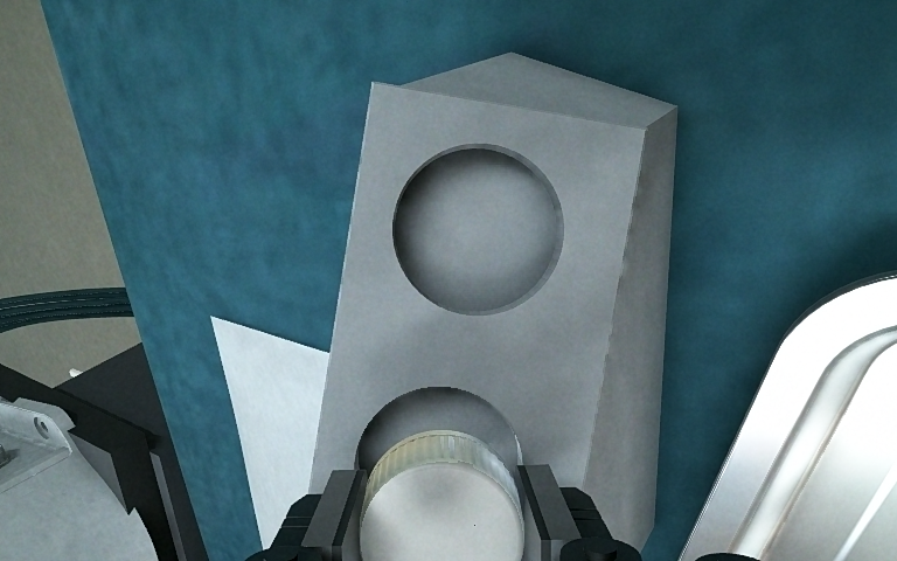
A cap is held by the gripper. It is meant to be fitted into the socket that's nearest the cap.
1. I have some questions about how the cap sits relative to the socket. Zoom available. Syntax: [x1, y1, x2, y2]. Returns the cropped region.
[300, 281, 580, 561]
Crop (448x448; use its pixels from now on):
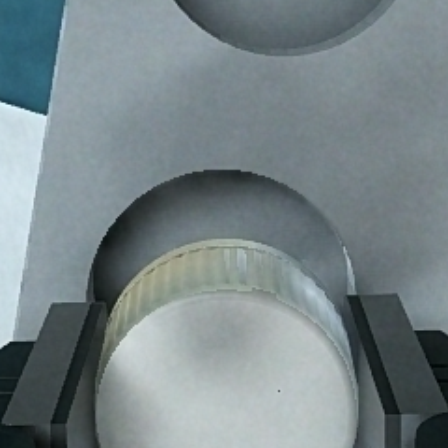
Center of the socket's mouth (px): [221, 302]
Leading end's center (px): [225, 356]
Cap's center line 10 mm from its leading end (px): [226, 391]
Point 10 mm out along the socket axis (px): [222, 326]
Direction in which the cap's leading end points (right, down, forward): [-0.02, -0.13, 0.99]
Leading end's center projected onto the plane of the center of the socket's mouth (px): [224, 325]
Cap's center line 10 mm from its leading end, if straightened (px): [226, 386]
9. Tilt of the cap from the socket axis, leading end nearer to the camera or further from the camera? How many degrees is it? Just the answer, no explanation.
4 degrees nearer
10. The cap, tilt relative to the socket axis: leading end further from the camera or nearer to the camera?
Nearer
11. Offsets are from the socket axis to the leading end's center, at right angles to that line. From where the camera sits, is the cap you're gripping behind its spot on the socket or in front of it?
Behind
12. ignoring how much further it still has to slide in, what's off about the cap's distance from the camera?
it's too far
